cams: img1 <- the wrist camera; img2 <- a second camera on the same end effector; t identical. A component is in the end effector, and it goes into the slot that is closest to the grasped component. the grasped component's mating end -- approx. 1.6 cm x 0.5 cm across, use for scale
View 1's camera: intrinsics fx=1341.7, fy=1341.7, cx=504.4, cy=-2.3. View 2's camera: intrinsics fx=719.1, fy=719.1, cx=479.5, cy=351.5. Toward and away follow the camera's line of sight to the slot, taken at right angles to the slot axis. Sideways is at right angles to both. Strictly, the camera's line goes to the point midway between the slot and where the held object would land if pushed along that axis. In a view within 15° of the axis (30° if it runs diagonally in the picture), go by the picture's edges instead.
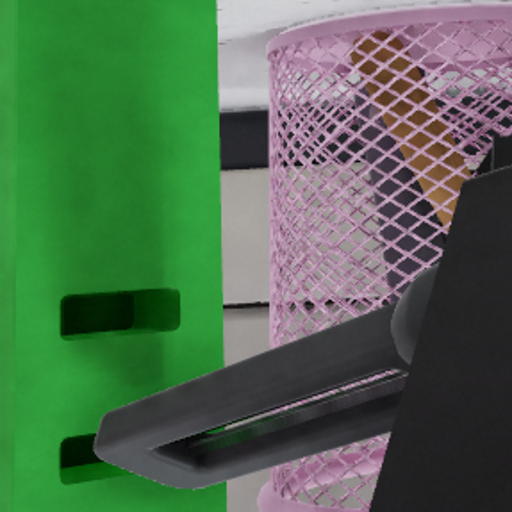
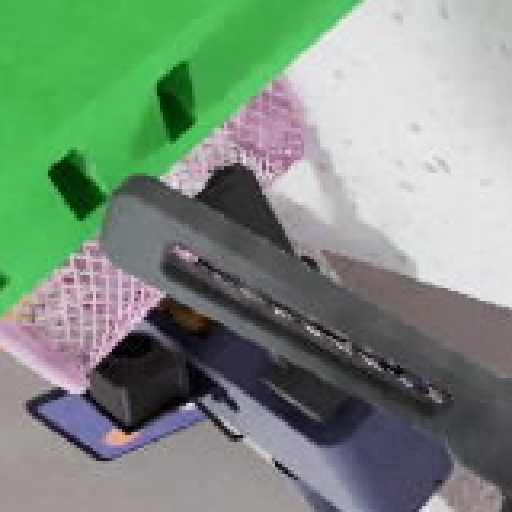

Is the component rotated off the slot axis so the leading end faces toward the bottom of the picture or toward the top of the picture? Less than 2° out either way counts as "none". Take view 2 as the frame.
Down
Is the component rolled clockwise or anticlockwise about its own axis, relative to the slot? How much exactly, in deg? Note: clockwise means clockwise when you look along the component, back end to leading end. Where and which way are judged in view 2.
Clockwise, 26.5°
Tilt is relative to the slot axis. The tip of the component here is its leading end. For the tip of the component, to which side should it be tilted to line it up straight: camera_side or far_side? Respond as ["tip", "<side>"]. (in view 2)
["tip", "far_side"]
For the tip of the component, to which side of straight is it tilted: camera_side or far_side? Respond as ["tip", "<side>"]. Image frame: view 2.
["tip", "camera_side"]
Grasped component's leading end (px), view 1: (139, 455)
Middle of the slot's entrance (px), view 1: (122, 452)
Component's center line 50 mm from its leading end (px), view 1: (403, 366)
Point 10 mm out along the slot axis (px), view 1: (158, 458)
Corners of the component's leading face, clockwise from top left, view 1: (97, 417), (189, 454), (179, 493), (85, 456)
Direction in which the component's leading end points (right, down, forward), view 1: [-0.71, 0.39, 0.59]
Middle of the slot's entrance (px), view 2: (80, 185)
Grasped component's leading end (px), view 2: (109, 209)
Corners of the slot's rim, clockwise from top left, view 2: (44, 171), (82, 141), (110, 196), (79, 222)
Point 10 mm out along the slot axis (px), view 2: (140, 235)
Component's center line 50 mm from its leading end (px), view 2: (429, 387)
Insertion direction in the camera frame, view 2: [-0.75, -0.65, -0.08]
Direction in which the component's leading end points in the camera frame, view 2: [-0.83, -0.49, -0.27]
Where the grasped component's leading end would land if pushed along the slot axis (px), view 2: (80, 185)
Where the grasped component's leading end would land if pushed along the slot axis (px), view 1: (121, 452)
